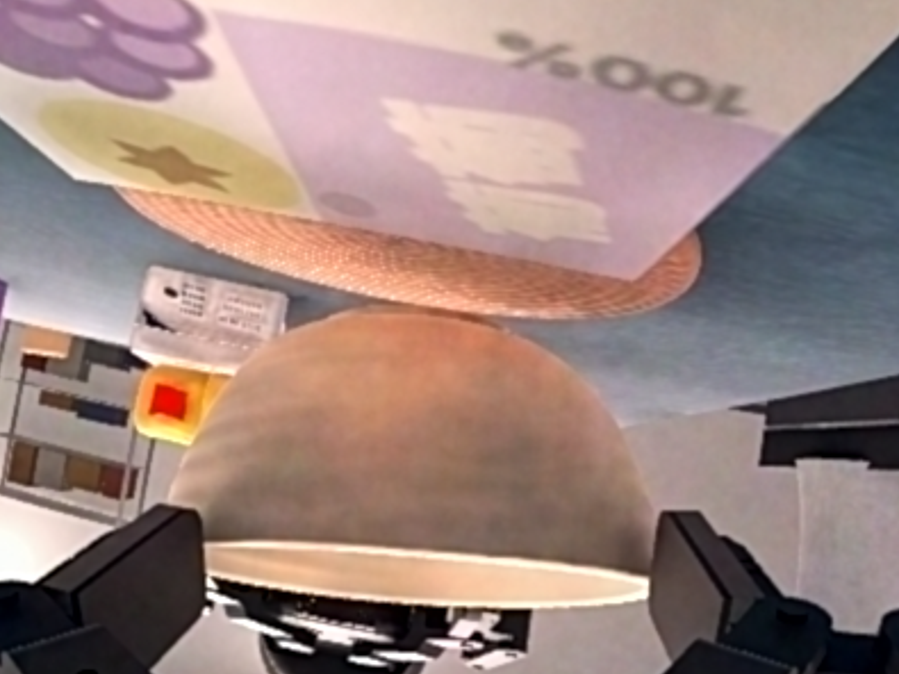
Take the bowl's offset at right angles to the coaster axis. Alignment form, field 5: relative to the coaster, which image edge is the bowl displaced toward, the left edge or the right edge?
Right edge

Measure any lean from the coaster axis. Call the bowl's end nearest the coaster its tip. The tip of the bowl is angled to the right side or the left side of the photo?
It is angled to the left side.

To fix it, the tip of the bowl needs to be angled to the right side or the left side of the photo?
It needs to be angled to the right side.

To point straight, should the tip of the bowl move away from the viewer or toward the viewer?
toward
